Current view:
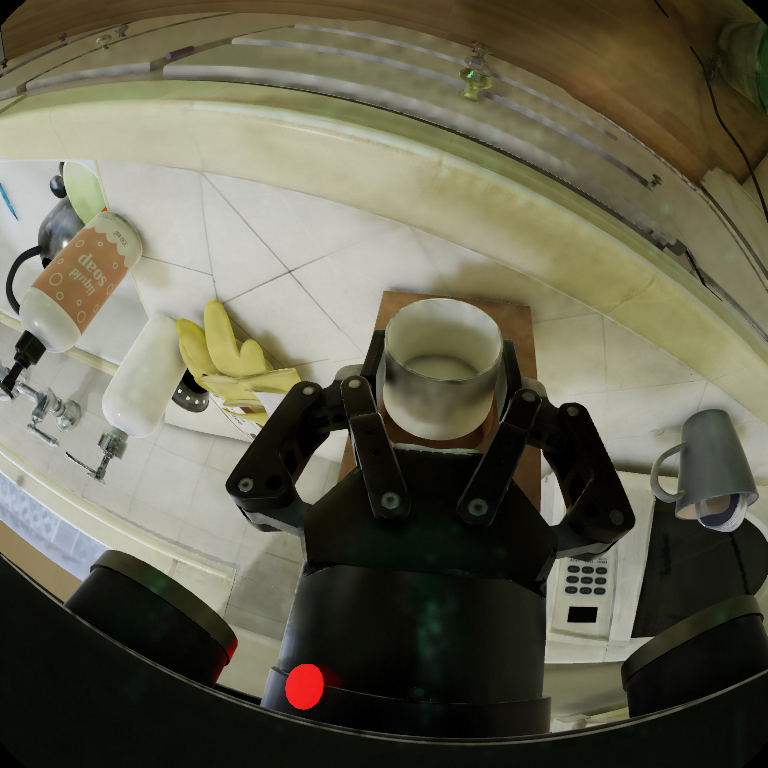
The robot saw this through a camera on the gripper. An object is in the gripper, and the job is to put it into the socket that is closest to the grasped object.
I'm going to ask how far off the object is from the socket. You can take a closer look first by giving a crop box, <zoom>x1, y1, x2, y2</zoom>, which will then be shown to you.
<zoom>320, 250, 560, 490</zoom>
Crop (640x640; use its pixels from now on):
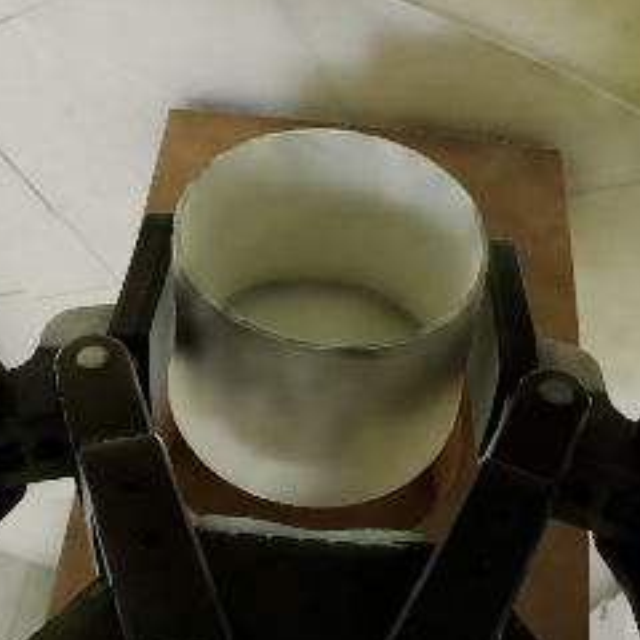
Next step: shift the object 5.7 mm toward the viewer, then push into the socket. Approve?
Yes. It's already straight, so go ahead.
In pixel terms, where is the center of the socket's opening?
[308, 422]
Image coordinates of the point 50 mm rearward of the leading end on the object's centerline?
[327, 243]
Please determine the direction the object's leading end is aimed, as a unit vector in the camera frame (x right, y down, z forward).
[0.07, 0.52, 0.85]
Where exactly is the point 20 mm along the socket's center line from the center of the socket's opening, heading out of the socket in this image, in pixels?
[314, 373]
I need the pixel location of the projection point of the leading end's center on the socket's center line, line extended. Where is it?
[309, 411]
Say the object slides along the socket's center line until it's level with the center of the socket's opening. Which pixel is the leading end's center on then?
[311, 400]
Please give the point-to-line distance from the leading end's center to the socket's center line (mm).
5.7 mm
